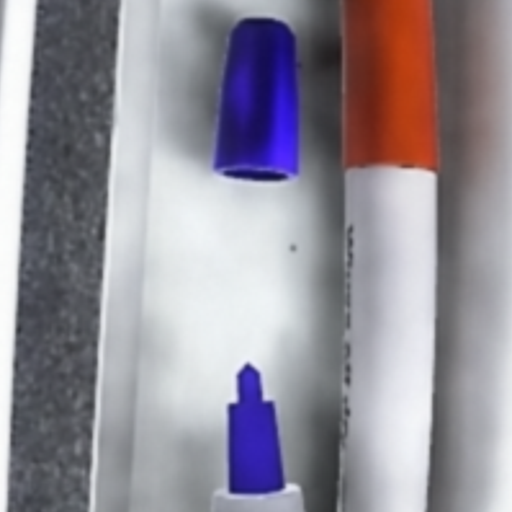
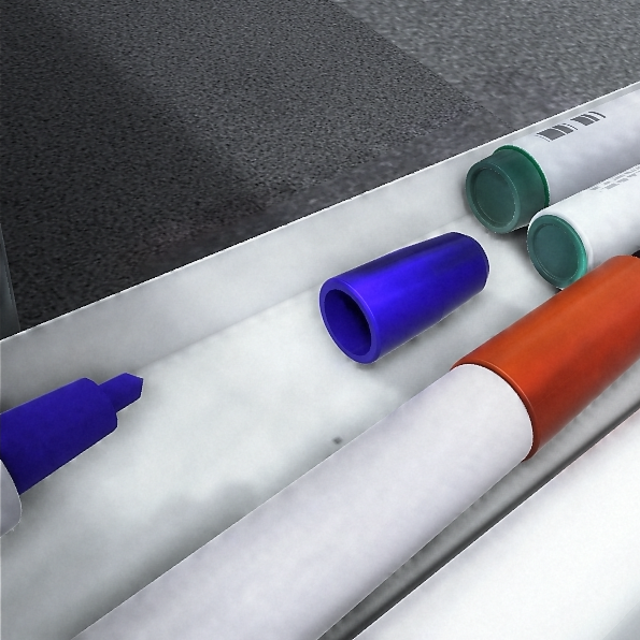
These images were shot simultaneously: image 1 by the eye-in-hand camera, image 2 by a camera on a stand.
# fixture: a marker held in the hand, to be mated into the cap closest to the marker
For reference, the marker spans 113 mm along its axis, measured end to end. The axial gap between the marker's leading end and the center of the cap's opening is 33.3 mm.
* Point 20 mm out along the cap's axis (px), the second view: [239, 378]
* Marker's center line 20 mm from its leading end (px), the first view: [255, 478]
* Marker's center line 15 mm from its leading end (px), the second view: [38, 437]
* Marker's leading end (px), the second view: [143, 378]
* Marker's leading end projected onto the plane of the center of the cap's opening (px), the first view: [259, 168]

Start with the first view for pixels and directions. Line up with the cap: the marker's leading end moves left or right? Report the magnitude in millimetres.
Left, 0.7 mm
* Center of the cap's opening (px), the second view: [347, 322]

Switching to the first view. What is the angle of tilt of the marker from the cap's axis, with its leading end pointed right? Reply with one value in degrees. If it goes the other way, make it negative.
-8.7

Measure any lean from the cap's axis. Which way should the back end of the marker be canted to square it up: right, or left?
It should be canted left.
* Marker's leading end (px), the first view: [247, 361]
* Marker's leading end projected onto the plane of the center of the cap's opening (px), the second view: [341, 284]

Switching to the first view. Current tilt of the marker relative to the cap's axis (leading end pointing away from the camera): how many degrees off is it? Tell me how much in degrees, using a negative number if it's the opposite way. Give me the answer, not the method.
0.5
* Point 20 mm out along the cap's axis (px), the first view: [248, 285]

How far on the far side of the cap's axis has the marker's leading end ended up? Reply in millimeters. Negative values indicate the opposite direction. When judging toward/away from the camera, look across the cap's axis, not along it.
-7.1
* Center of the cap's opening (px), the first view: [255, 174]
